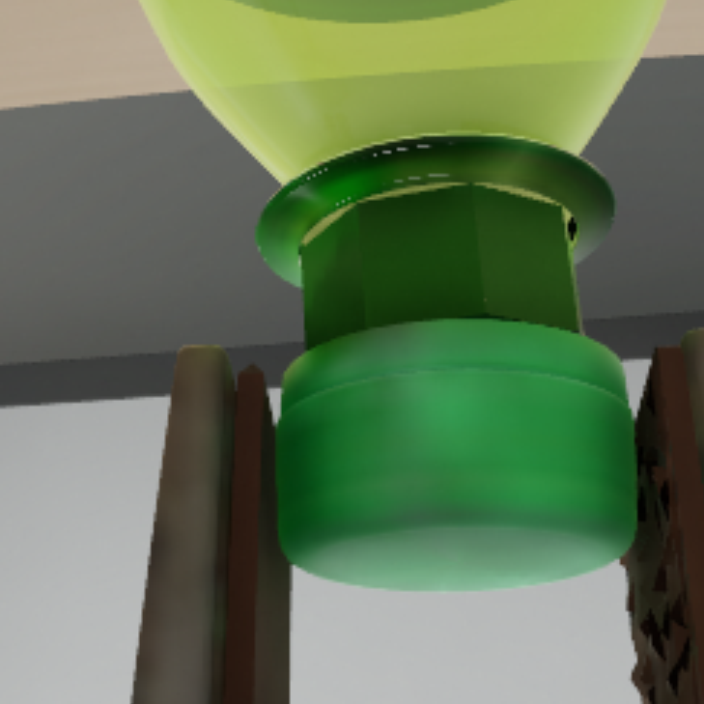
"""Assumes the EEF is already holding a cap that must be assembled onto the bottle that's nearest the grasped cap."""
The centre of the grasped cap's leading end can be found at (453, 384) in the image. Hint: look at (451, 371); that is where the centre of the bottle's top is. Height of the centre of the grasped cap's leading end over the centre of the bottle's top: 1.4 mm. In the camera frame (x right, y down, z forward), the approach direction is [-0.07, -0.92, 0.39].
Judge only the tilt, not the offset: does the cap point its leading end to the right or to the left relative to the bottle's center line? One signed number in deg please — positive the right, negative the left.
4
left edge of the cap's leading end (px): (283, 391)
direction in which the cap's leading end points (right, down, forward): [-0.01, -0.92, 0.39]
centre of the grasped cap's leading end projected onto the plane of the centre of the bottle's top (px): (452, 369)
